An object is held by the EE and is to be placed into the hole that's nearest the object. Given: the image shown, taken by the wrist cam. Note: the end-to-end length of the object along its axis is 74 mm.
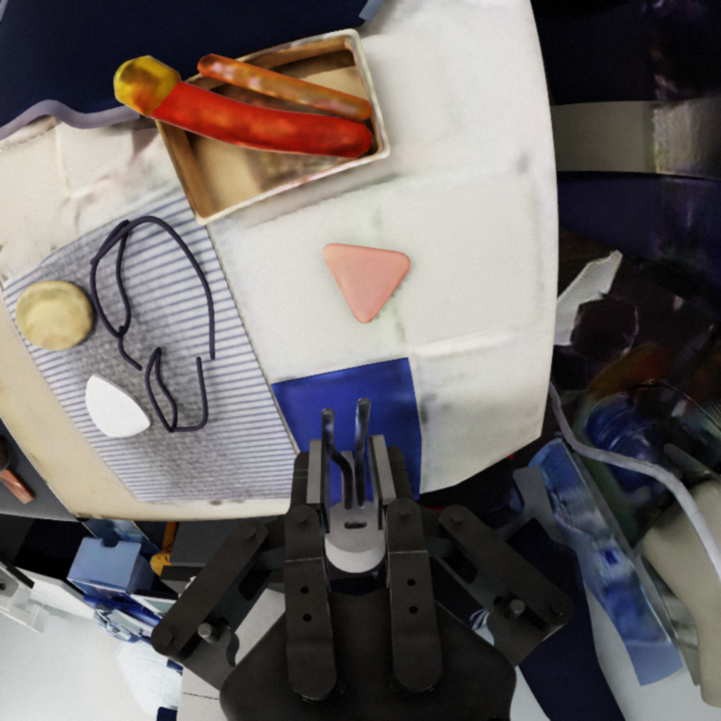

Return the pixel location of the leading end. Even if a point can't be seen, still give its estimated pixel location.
[355, 507]
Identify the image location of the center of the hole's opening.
[355, 524]
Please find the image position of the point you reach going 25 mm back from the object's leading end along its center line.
[354, 478]
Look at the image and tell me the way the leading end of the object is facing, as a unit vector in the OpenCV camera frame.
[0.00, 0.85, 0.53]
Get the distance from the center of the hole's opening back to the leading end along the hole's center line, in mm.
13
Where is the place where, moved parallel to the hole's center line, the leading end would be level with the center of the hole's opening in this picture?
[355, 520]
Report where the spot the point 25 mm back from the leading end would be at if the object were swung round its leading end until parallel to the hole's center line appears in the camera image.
[355, 478]
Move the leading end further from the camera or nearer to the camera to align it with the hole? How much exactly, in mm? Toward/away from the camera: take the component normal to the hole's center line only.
3 mm nearer
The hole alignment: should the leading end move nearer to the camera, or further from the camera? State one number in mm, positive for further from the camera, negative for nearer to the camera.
-3
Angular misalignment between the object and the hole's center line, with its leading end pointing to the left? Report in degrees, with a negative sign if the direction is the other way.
0
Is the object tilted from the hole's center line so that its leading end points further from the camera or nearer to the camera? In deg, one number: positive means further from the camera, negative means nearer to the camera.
0
